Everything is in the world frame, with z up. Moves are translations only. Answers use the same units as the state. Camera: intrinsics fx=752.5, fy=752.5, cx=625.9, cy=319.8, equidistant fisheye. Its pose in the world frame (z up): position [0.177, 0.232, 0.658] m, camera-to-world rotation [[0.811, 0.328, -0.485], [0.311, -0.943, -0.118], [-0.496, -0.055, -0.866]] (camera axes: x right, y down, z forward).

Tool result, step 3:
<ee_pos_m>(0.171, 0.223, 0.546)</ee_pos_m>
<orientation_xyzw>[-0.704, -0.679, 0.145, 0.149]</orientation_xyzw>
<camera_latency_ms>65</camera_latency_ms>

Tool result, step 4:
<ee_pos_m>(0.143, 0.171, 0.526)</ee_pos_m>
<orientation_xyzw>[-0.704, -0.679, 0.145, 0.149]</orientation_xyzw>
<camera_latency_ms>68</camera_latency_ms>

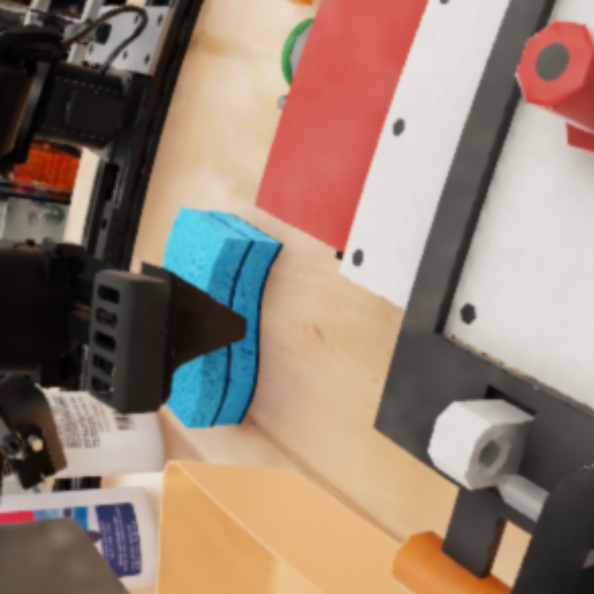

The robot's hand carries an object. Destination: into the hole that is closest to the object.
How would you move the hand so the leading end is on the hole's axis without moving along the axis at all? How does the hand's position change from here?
(0.000, 0.004, 0.000)
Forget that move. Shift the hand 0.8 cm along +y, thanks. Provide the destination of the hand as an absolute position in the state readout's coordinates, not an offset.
(0.143, 0.179, 0.526)
